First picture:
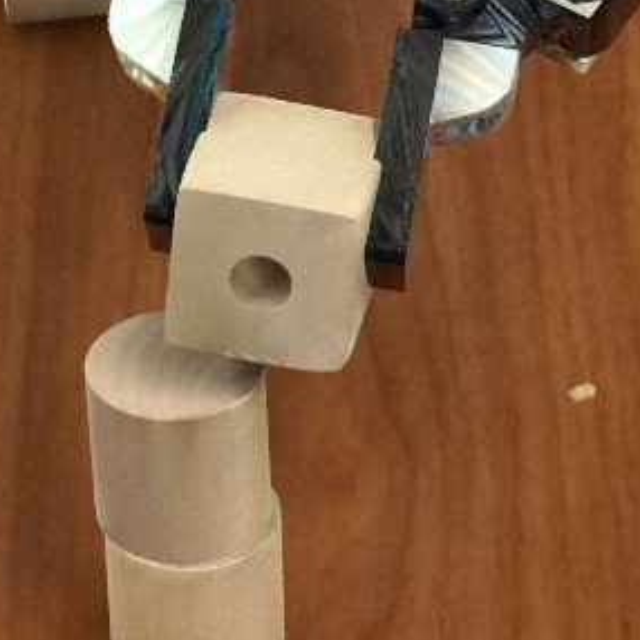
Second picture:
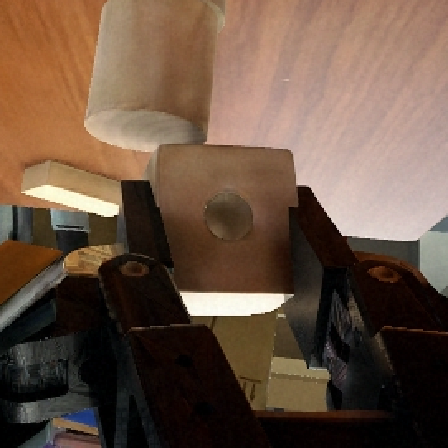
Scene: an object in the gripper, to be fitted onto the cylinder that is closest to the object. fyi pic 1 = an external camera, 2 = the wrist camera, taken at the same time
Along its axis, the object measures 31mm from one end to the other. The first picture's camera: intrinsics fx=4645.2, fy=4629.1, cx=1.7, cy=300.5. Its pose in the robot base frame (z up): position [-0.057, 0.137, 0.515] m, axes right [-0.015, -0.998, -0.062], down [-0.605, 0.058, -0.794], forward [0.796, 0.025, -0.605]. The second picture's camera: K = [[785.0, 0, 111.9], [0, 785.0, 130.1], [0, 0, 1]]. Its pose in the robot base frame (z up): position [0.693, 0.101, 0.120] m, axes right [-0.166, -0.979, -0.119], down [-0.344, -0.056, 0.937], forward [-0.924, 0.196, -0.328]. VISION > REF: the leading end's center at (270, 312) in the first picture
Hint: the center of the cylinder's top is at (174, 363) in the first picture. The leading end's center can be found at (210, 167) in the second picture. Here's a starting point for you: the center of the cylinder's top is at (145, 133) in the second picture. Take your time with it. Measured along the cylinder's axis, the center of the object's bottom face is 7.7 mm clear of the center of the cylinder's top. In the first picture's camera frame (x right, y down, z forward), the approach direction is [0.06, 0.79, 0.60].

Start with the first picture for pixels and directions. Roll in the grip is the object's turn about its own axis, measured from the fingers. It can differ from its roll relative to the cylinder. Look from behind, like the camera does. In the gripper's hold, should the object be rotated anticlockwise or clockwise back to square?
It should be rotated anticlockwise by 3 degrees.
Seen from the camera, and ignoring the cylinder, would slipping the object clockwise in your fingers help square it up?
No
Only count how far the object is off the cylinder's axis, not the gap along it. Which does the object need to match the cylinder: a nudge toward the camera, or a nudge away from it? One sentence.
It needs a nudge toward the camera.
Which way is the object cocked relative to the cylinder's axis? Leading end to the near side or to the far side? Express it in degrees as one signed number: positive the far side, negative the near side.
-1
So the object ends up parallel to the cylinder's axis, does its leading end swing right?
Yes
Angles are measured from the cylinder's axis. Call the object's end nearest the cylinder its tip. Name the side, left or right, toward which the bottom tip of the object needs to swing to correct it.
right
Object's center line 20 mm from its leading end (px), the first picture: (281, 208)
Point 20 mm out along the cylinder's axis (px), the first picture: (169, 263)
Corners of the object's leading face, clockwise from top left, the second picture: (155, 141), (294, 147), (256, 188), (137, 183)
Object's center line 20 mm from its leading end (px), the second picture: (213, 256)
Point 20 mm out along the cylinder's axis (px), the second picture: (136, 217)
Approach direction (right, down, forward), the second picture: [0.12, -0.94, 0.33]
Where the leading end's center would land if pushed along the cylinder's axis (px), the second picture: (213, 134)
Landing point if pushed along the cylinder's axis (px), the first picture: (272, 350)
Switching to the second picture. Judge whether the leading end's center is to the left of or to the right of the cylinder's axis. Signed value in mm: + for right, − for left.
15
